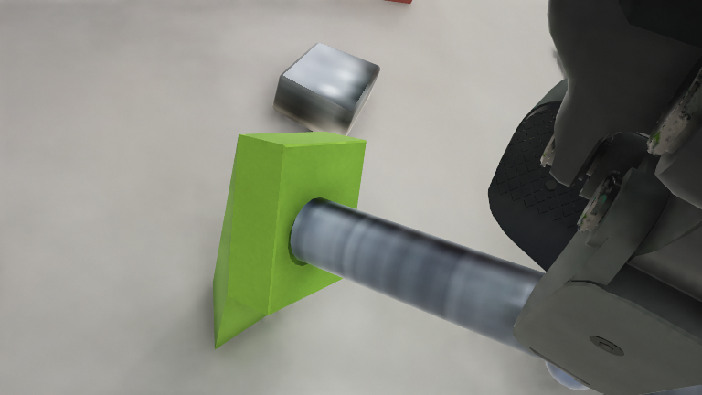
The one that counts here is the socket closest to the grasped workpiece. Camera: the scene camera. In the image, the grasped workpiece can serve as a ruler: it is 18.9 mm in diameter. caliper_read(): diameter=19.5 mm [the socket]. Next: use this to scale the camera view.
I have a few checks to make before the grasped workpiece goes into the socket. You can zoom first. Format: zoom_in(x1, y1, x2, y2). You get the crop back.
zoom_in(240, 95, 540, 395)
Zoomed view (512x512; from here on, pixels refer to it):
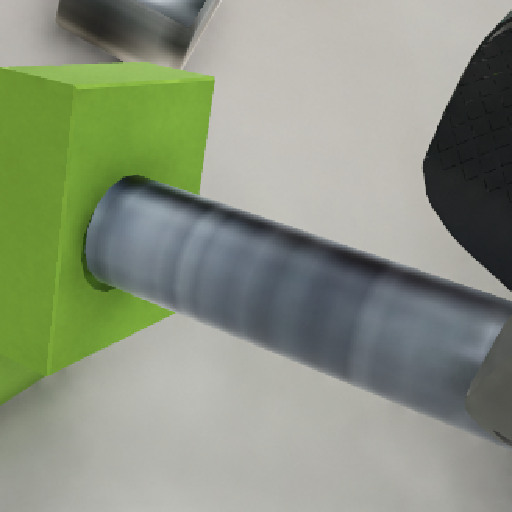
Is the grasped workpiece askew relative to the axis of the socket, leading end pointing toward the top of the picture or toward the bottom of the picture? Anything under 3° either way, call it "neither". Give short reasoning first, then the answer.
Leading end at [113, 225]
50 mm back along its center line: [393, 330]
If it were straight, that would be at [395, 323]
The difference has a component of 7.3 px toward the bottom of the picture
At about 7.26 px/mm, that's 7.3 / 7.26 = 1.0 mm
Its tail end leans asin(1.0 / 50) = 1° that way, so its leading end points toward the top of the picture
Answer: neither
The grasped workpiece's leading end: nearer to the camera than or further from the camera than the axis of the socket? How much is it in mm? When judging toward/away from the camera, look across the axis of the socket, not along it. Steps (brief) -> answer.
Leading end at [113, 225], socket at [119, 237]
Gap along the axis ≈ 0.2 mm
Pushed straight in, it lands at [112, 225]
Its miss has a component of 10.0 px nearer to the camera
Scale that way ≈ 3.28 px/mm
Offset = 10.0 / 3.28 = 3.0 mm
Answer: nearer, 3.0 mm
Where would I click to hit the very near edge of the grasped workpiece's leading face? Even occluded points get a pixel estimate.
[84, 214]
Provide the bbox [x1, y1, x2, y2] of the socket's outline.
[81, 182, 153, 291]
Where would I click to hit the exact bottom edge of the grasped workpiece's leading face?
[95, 274]
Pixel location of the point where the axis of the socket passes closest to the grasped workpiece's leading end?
[120, 237]
